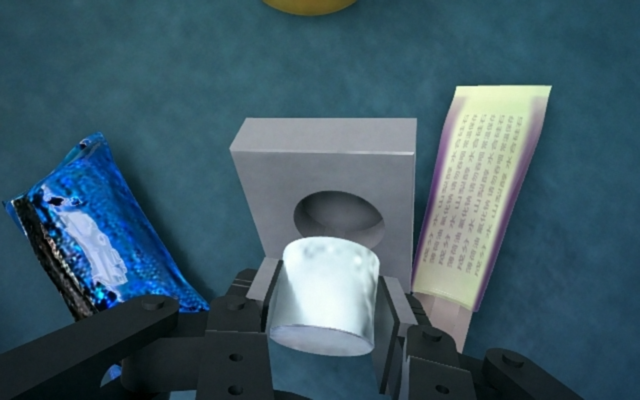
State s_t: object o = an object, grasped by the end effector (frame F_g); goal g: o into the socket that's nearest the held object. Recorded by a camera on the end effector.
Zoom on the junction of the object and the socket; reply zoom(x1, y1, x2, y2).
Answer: zoom(200, 160, 440, 400)
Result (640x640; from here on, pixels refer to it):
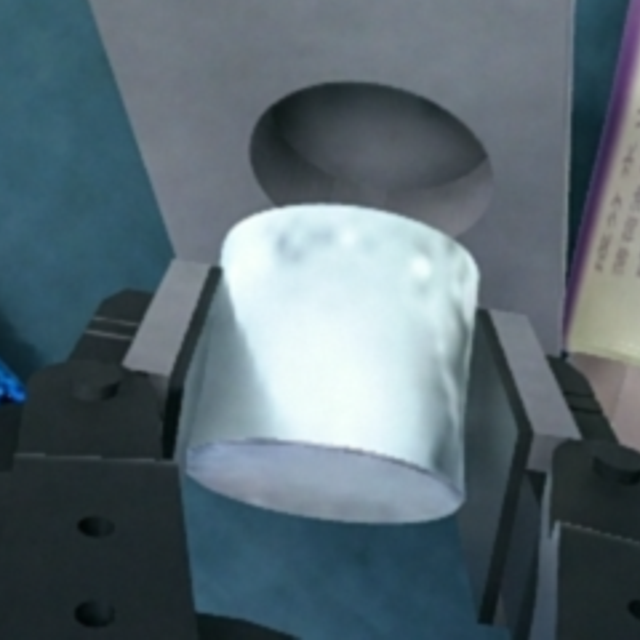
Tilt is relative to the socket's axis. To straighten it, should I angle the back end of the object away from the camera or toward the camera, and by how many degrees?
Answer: Toward the camera, 12 degrees
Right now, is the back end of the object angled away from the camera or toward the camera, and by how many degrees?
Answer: Away from the camera, 12 degrees
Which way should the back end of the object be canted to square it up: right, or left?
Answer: It should be canted left.
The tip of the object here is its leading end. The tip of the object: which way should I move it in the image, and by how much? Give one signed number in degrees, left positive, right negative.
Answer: -5°
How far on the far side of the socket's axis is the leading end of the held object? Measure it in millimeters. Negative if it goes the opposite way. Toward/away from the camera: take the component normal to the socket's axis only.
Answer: -0.4
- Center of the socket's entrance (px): (369, 171)
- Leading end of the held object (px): (350, 263)
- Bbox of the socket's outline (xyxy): [249, 81, 493, 250]
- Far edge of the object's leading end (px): (337, 311)
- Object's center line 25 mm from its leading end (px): (327, 448)
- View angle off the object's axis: 65 degrees
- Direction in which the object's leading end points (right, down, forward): [0.13, -0.84, 0.53]
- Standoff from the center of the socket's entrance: 17.1 mm
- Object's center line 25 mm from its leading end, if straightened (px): (313, 428)
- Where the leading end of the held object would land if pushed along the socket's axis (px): (370, 170)
